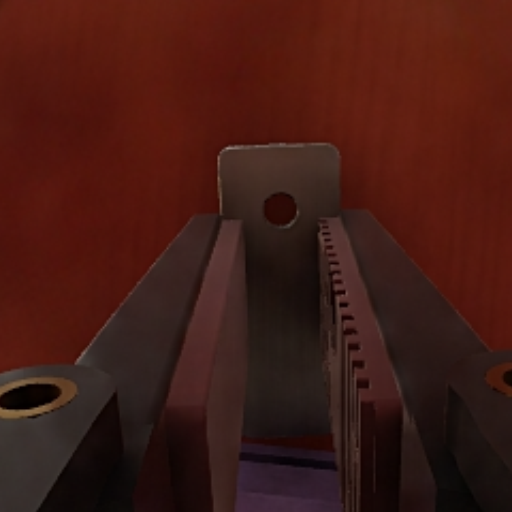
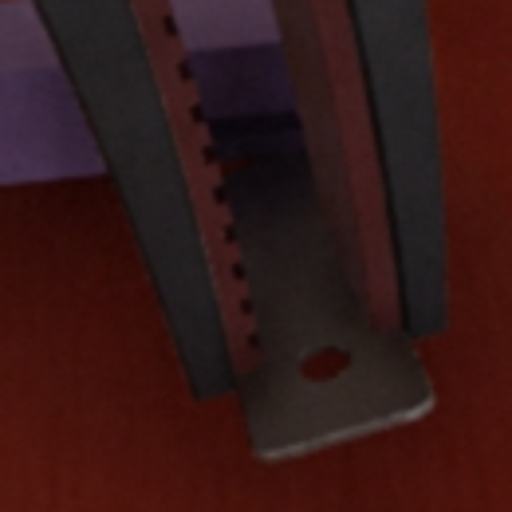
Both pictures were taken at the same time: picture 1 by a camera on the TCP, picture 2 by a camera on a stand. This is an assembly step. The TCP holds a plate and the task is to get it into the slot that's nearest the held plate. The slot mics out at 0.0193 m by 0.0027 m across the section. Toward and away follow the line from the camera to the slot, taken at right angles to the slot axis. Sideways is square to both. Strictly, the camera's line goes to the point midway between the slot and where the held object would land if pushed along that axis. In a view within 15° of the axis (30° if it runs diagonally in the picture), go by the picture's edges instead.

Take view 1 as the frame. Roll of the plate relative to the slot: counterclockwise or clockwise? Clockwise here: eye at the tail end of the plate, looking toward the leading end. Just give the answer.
Counterclockwise
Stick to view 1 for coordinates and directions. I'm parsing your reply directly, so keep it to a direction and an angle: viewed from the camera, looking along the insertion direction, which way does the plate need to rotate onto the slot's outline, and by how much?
clockwise 12°
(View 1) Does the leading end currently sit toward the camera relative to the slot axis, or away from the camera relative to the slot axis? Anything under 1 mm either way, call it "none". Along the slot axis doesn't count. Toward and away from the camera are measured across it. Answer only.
Away
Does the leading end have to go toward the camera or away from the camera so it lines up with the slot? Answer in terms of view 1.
Toward
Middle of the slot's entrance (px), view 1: (291, 461)
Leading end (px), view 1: (289, 435)
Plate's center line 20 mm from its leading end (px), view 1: (284, 322)
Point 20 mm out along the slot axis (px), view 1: (294, 349)
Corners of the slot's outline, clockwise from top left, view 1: (236, 451), (351, 463), (349, 472), (232, 459)
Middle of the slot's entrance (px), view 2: (229, 127)
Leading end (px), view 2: (245, 170)
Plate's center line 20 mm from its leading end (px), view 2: (283, 261)
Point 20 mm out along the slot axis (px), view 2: (256, 205)
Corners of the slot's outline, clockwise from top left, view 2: (152, 125), (304, 109), (305, 130), (154, 145)
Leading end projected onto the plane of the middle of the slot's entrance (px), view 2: (242, 163)
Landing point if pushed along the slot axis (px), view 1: (288, 445)
